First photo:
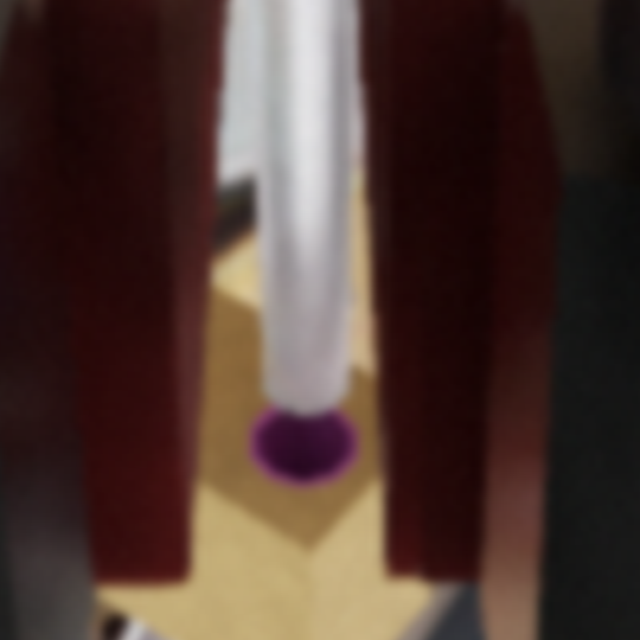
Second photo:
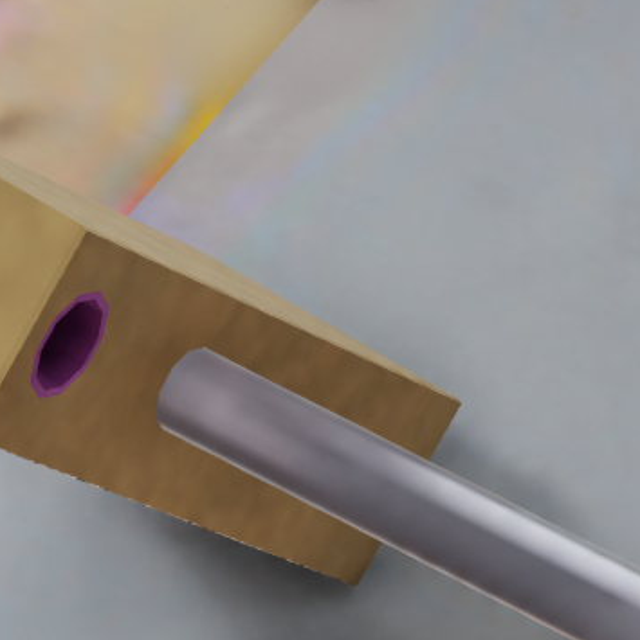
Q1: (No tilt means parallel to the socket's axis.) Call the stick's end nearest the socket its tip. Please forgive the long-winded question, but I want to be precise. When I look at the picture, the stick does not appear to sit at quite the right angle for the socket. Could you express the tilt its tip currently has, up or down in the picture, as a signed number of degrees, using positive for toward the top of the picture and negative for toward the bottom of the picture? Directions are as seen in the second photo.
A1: -3°

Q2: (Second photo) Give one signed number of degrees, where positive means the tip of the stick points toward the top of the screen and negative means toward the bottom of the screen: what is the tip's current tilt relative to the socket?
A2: -3

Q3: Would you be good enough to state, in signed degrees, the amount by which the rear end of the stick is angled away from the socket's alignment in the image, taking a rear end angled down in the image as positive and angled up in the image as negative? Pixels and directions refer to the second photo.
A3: -3°

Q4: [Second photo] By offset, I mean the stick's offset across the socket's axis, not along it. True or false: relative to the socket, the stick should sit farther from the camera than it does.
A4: True

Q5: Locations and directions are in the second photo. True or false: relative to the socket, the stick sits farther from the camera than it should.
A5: False

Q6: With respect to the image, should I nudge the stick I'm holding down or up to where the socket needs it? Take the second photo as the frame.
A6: down

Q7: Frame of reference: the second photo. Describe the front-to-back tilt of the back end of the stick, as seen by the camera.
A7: Leaning toward the camera

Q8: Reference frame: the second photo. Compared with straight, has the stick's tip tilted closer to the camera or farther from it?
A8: Farther from the camera.

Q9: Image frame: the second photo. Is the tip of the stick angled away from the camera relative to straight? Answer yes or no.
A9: yes
